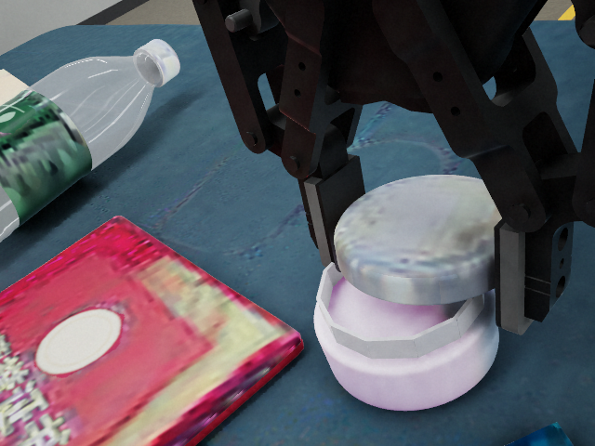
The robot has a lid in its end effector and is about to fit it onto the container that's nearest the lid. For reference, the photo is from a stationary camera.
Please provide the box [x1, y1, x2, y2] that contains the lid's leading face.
[337, 198, 526, 306]

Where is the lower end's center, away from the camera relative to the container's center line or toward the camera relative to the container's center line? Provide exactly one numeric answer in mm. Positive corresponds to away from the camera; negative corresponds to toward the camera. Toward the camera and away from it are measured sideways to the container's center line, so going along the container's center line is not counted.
6.1

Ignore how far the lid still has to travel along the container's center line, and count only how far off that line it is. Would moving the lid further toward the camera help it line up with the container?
Yes

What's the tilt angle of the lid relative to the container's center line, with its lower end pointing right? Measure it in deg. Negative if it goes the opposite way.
-5.1

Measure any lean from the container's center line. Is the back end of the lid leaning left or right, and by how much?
Right, 5.1°

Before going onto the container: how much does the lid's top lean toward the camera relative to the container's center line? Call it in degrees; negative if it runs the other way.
-4.5

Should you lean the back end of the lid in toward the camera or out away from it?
toward

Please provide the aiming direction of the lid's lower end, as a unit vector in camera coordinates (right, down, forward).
[0.20, 0.84, 0.51]

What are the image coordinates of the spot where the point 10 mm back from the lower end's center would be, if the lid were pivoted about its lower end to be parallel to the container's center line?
(423, 221)

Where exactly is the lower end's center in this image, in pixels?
(429, 245)

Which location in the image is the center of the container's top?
(396, 278)

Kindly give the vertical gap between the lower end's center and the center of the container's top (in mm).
5.5 mm

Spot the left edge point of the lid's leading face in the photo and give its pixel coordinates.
(336, 259)

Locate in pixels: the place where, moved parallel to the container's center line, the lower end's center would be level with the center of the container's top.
(431, 258)

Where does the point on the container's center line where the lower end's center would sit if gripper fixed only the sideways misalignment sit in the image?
(393, 266)
